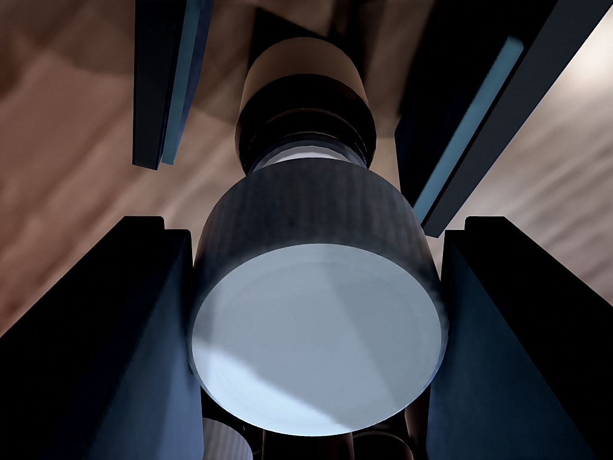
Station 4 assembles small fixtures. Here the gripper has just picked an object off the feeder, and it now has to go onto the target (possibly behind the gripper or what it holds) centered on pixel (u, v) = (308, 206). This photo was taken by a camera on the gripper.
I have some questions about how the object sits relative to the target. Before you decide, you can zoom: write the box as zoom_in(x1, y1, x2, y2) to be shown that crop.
zoom_in(120, 100, 440, 420)
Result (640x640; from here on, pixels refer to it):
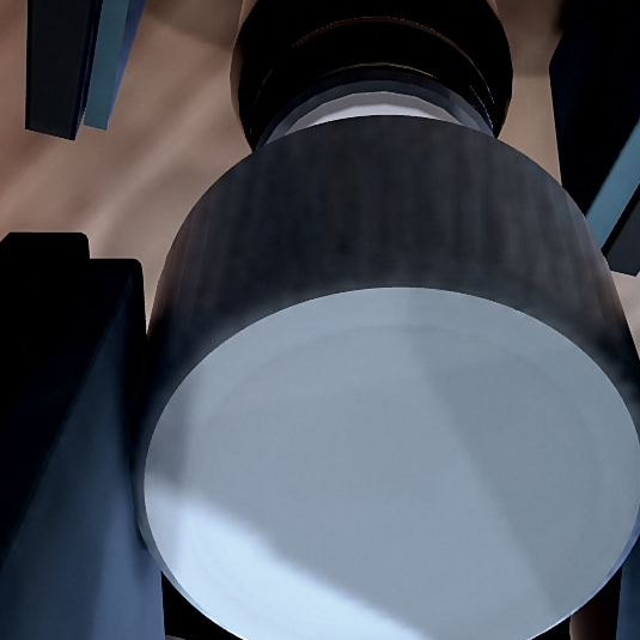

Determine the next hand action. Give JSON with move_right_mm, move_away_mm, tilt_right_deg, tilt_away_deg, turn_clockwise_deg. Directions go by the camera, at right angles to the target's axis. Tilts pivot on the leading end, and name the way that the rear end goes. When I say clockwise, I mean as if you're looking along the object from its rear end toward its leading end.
{"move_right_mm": 0.0, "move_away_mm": 1.6, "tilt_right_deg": 0, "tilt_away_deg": 1, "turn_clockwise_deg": 0}

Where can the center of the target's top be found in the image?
(378, 212)

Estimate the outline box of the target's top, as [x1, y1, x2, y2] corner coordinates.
[260, 104, 495, 310]

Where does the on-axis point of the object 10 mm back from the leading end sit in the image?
(390, 424)

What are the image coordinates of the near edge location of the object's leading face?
(373, 112)

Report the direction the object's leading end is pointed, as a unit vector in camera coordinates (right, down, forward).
[-0.02, -0.50, 0.86]

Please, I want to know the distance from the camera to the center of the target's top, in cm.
8.9 cm

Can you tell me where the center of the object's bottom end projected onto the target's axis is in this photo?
(384, 343)

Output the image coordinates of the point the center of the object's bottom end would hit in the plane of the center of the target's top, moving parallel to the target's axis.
(377, 192)
